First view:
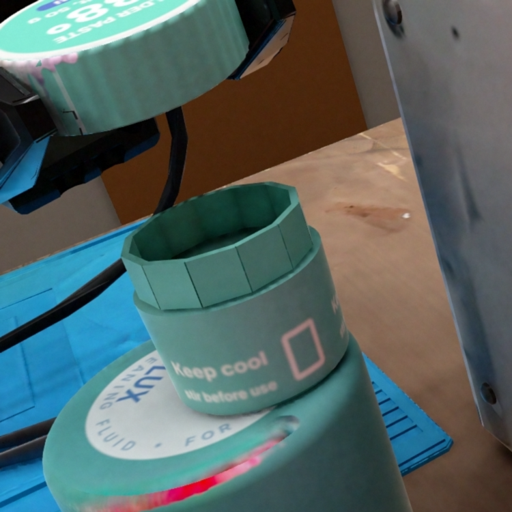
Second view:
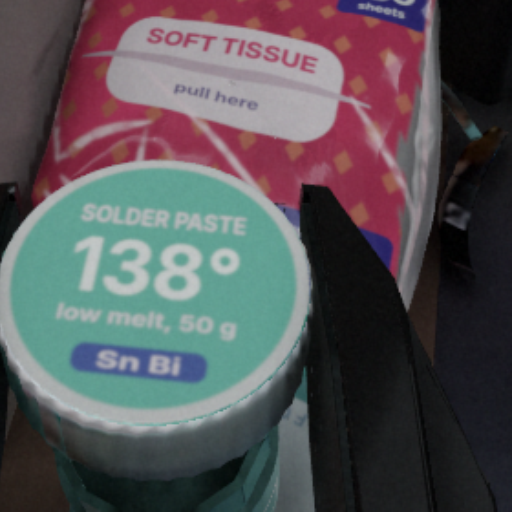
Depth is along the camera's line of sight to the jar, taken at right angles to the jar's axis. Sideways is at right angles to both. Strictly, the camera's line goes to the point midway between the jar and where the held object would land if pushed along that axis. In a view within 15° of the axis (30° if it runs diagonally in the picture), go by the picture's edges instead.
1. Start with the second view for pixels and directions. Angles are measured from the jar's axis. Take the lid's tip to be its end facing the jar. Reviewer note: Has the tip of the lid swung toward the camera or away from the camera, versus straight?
The tip has swung 6° toward the camera.

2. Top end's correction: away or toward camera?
toward

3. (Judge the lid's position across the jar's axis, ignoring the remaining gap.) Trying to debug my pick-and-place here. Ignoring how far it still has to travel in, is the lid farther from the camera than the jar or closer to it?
Closer

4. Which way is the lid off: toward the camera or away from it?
Toward the camera, 1 mm.

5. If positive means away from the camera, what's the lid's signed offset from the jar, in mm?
-1 mm

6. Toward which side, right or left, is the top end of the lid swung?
right

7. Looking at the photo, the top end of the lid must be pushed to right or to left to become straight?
left

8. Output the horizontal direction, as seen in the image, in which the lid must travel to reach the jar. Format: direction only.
left
